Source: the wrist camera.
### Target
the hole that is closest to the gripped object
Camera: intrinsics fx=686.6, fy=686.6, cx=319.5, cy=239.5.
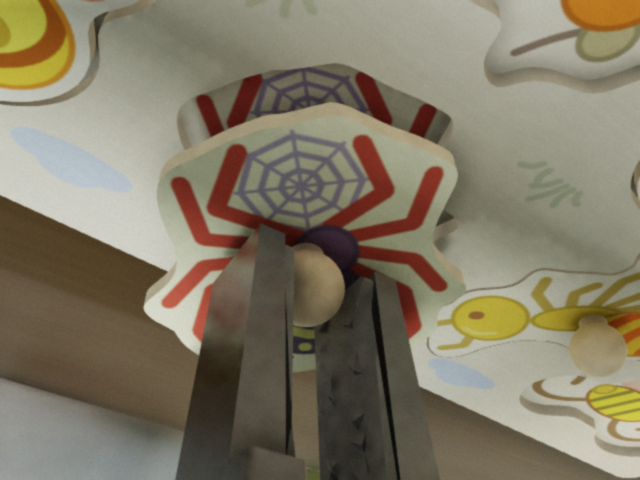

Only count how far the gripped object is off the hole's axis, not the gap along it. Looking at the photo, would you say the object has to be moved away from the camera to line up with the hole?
Yes
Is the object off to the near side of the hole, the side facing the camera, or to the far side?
near
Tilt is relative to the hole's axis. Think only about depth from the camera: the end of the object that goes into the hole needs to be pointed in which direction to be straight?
Toward the camera
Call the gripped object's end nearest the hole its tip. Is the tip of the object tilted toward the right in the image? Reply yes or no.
no
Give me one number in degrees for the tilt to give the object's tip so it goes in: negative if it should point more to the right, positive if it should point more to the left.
-6°
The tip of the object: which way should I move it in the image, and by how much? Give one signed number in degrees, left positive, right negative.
-6°
